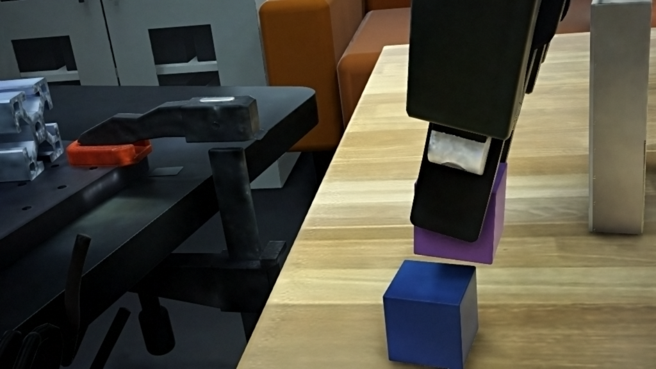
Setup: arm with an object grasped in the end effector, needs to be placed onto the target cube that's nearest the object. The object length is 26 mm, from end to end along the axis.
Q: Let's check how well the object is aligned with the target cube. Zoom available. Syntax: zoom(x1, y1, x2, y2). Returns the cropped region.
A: zoom(330, 129, 570, 369)
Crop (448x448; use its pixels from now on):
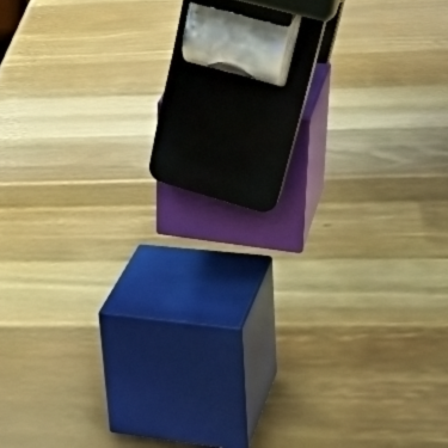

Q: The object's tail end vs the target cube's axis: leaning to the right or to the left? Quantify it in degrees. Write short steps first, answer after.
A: Leading end at (241, 211)
10 mm back along its center line: (243, 161)
If it were straight, that would be at (239, 161)
The difference has a component of 4.3 px to the right
At about 5.72 px/mm, that's 4.3 / 5.72 = 0.8 mm
Its tail end leans asin(0.8 / 10) = 5° that way, so its leading end points to the left
Final answer: right, 5°

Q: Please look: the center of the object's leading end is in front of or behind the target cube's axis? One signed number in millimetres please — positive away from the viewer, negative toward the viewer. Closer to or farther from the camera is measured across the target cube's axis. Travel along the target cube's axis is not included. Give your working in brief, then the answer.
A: Leading end at (241, 211), target cube at (187, 282)
Gap along the axis ≈ 9.9 mm
Pushed straight on, it lands at (244, 259)
Its miss has a component of 20.6 px away from the viewer
Scale that way ≈ 2.76 px/mm
Offset = 20.6 / 2.76 = 7.5 mm
Final answer: 7.5

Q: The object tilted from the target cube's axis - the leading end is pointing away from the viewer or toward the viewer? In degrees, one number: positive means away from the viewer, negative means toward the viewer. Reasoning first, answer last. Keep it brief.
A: If it were straight, the object would be seen about 63° from end-on
It's seen about 62° from end-on
Its tail end leans 63 - 62 = 1° toward the viewer, so its leading end points away from the viewer
Final answer: 1

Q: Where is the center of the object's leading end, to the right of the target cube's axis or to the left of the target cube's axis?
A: right

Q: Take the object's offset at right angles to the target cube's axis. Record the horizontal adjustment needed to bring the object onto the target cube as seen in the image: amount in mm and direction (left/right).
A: 10.4 mm left

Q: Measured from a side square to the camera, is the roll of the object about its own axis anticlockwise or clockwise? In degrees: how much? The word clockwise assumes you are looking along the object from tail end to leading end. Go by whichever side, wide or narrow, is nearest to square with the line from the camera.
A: clockwise, 10°

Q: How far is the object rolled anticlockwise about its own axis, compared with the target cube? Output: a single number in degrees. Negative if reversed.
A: 2

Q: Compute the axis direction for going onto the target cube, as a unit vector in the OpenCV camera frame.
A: [0.11, 0.92, 0.38]

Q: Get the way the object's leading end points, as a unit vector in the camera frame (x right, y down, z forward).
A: [0.04, 0.91, 0.40]

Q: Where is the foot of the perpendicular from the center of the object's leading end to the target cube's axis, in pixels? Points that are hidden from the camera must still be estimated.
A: (183, 233)
